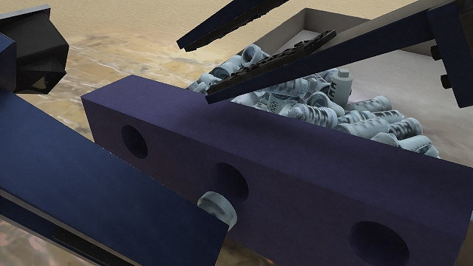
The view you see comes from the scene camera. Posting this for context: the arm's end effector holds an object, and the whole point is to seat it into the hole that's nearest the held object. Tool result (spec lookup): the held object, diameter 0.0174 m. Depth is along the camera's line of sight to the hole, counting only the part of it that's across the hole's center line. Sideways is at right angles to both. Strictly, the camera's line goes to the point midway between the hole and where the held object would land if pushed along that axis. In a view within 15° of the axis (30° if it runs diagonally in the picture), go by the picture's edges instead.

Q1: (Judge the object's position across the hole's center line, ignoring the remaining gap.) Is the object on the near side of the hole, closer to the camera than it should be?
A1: No
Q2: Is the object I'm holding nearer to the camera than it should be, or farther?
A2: It's farther than it should be.
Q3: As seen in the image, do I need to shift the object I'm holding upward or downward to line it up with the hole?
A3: upward
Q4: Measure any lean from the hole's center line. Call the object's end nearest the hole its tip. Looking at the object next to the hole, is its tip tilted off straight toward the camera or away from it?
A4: Its tip is tilted off toward the camera.
